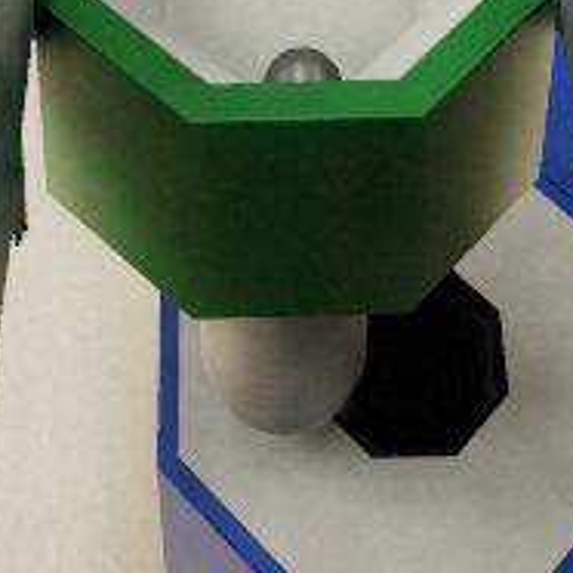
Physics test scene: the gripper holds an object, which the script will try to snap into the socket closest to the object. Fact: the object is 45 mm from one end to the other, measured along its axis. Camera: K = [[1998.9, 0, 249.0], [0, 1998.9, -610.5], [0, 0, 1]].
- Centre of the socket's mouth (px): [405, 354]
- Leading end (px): [282, 372]
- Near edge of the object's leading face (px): [275, 443]
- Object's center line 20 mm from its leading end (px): [286, 187]
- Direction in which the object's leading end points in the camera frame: [0.00, 0.86, 0.51]
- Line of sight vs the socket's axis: 24°
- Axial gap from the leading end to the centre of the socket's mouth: 3.0 mm
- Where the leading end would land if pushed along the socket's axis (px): [282, 390]
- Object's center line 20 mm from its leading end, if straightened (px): [285, 237]
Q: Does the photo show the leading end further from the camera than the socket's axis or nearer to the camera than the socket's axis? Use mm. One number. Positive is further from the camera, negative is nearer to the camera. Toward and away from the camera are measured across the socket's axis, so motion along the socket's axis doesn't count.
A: -3.5
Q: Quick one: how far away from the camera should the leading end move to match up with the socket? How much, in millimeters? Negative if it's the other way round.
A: +3.5
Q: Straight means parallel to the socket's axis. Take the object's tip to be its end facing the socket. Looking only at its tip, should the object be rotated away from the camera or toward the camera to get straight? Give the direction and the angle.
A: Away from the camera, 10°
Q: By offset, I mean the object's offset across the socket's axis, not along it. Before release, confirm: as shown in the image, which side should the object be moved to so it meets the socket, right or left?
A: Right
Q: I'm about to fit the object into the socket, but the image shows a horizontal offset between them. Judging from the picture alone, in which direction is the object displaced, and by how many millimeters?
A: Left, 8.7 mm.
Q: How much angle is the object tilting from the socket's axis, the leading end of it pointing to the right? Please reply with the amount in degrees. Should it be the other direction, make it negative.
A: +1
